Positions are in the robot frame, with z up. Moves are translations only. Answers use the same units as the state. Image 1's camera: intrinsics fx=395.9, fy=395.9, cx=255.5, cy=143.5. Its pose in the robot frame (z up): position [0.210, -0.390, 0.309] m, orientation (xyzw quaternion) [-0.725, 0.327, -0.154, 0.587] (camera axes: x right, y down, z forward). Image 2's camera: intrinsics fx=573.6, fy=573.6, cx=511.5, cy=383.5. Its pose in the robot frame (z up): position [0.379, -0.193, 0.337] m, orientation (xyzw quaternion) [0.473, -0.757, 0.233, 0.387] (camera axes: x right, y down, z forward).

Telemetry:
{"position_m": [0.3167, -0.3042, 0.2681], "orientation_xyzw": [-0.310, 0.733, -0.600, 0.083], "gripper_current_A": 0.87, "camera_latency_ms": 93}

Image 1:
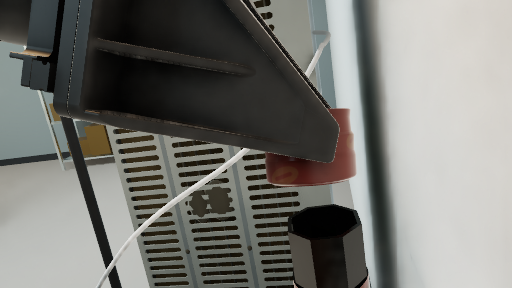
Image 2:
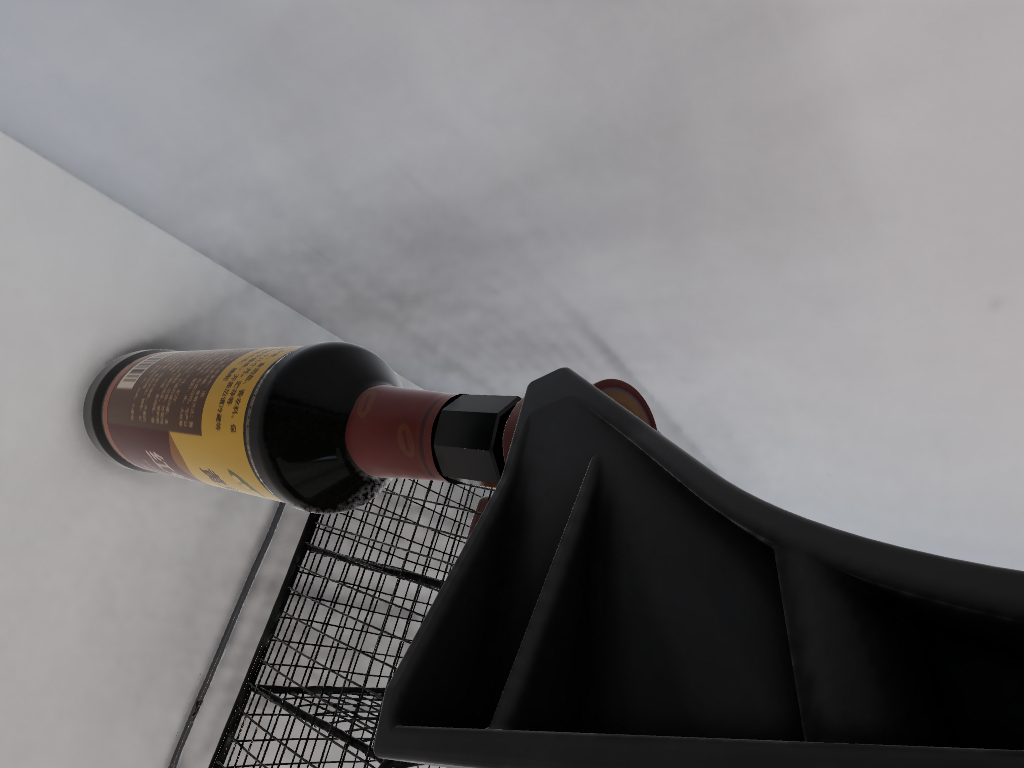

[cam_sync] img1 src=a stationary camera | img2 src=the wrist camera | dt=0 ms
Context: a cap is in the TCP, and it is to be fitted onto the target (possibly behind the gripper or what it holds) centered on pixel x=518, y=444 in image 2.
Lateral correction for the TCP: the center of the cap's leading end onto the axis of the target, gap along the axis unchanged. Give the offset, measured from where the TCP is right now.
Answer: [-0.0027, -0.0055, 0.0000]
